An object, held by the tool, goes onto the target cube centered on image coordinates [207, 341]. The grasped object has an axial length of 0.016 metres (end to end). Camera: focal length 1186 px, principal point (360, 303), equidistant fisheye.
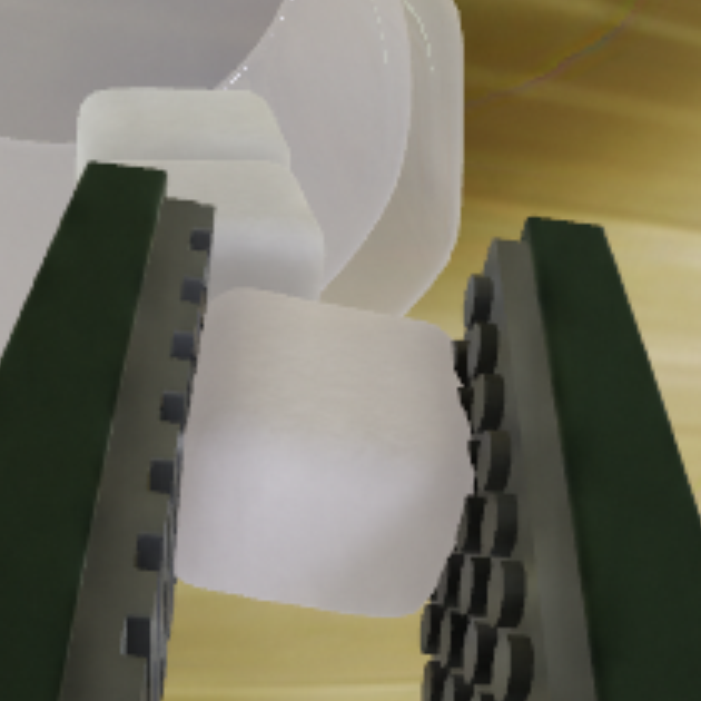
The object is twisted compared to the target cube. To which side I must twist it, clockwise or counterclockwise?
Counterclockwise
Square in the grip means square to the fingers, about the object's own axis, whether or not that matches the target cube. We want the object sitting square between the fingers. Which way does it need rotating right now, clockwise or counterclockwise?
It needs rotating counterclockwise, by 5°.
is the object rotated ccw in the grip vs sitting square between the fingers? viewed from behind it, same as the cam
no
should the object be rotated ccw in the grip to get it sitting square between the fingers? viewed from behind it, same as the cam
yes
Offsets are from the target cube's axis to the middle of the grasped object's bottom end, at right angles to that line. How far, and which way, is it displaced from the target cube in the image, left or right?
6 mm right
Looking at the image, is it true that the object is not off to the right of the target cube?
No
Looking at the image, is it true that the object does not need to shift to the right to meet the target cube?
Yes
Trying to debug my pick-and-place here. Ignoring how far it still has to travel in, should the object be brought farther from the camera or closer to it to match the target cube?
Closer
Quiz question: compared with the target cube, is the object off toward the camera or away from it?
Away from it
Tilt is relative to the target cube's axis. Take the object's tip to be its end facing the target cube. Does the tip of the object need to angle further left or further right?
Further left
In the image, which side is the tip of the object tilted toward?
Right
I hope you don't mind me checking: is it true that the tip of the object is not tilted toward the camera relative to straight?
Yes
